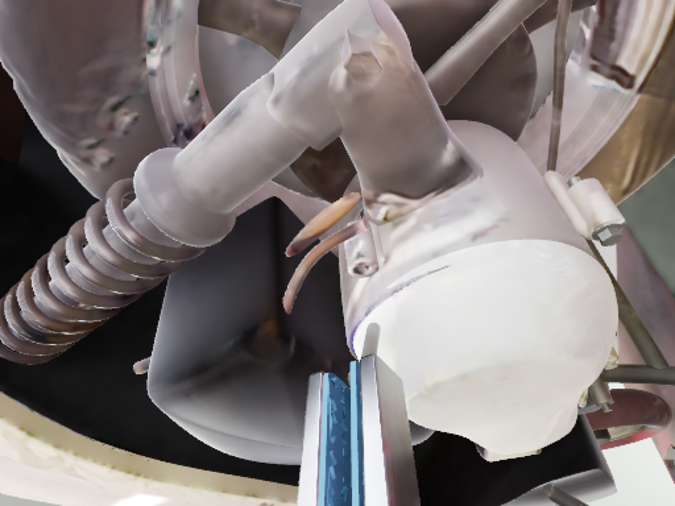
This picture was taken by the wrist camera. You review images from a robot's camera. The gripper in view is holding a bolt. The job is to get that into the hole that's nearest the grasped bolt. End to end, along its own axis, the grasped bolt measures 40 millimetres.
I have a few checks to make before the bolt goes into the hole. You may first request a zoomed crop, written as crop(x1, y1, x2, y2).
crop(260, 220, 430, 390)
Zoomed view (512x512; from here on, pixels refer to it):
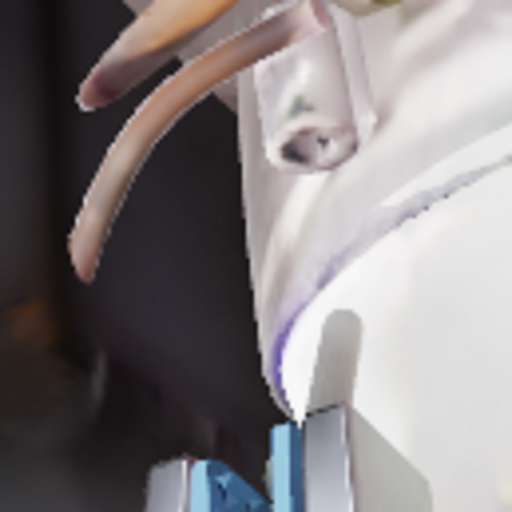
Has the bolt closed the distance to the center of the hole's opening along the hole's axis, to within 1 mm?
No
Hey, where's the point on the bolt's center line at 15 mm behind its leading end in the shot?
(333, 384)
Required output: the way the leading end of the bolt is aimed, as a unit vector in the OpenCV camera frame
[0.18, -0.37, 0.91]
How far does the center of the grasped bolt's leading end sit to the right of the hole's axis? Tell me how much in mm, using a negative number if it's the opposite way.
+0.5
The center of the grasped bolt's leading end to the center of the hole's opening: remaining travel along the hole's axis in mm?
30.1 mm
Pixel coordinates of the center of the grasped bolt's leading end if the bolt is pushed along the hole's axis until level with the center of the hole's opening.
(317, 151)
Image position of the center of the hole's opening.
(313, 149)
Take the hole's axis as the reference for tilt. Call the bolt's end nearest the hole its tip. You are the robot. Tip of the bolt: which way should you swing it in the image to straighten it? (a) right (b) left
b
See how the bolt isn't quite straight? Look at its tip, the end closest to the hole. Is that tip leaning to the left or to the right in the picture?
Right
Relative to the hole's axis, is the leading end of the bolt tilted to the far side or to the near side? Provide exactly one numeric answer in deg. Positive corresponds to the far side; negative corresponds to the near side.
+33
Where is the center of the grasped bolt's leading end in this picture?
(343, 323)
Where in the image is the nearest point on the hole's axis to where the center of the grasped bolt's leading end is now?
(340, 322)
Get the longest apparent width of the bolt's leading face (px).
42 px
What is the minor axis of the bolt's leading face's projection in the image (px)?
35 px
